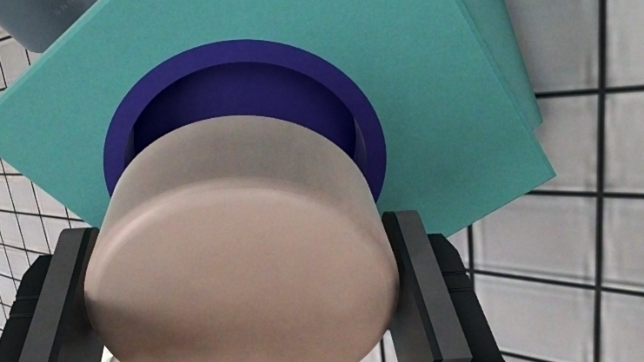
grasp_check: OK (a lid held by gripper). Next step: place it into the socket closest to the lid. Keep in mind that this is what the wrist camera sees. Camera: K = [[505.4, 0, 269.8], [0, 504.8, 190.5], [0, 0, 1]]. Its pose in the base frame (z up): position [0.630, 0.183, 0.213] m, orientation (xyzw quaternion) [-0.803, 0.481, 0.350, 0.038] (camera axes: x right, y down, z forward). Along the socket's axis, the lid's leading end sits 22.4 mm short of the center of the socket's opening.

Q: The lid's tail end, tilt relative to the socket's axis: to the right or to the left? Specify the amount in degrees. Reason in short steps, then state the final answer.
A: Leading end at (243, 231)
20 mm back along its center line: (244, 292)
If it were straight, that would be at (245, 291)
The difference has a component of 0.6 px to the left
At about 4.74 px/mm, that's 0.6 / 4.74 = 0.1 mm
Its tail end leans asin(0.1 / 20) = 0° that way
Answer: 0 deg
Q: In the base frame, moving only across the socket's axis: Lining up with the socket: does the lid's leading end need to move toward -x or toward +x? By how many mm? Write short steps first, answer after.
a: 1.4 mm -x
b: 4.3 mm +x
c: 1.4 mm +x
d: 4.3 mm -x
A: Move to the right ≈ 1.3 mm, along [0.29, -0.71, -0.64]
Move further from the camera ≈ -1.1 mm, along [-0.96, -0.21, -0.20]
x: 1.3 × 0.29 + -1.1 × -0.96 = 1.4 mm
Answer: c
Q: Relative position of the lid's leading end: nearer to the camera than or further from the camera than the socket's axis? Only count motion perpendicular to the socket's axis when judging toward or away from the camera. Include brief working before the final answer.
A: Leading end at (243, 231), socket at (247, 178)
Gap along the axis ≈ 22.4 mm
Pushed straight in, it lands at (242, 181)
Its miss has a component of 3.2 px further from the camera
Scale that way ≈ 2.99 px/mm
Offset = 3.2 / 2.99 = 1.1 mm
Answer: Further
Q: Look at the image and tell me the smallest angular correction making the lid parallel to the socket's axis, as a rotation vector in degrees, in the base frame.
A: [0, 1, 1]
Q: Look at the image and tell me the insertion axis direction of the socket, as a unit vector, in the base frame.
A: [0.01, 0.67, -0.74]
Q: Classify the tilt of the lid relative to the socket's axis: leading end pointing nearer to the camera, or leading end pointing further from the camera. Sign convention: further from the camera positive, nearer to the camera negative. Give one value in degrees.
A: -1
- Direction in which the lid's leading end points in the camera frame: [-0.05, -0.58, 0.81]
